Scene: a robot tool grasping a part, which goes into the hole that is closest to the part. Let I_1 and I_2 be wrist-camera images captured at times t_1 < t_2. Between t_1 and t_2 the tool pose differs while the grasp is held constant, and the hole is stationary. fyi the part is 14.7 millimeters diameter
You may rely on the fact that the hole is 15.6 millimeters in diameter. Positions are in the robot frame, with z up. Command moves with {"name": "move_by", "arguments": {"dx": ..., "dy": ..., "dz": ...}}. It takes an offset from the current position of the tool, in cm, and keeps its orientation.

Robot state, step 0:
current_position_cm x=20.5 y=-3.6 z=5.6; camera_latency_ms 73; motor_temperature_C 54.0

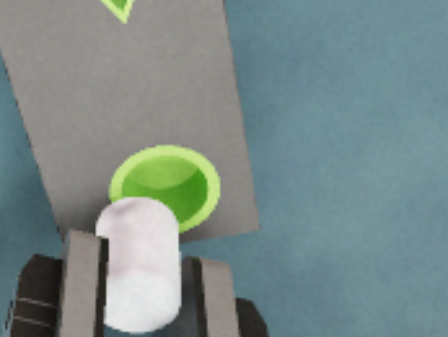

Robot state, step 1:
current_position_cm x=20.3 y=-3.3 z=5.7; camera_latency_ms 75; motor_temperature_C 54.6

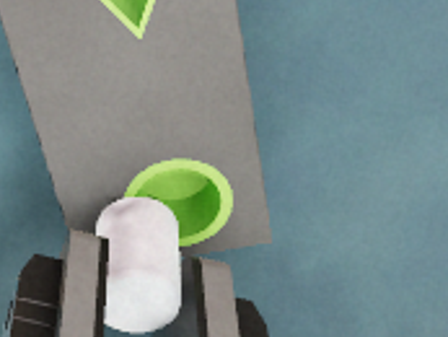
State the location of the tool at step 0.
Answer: x=20.5 y=-3.6 z=5.6
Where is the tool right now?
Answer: x=20.3 y=-3.3 z=5.7
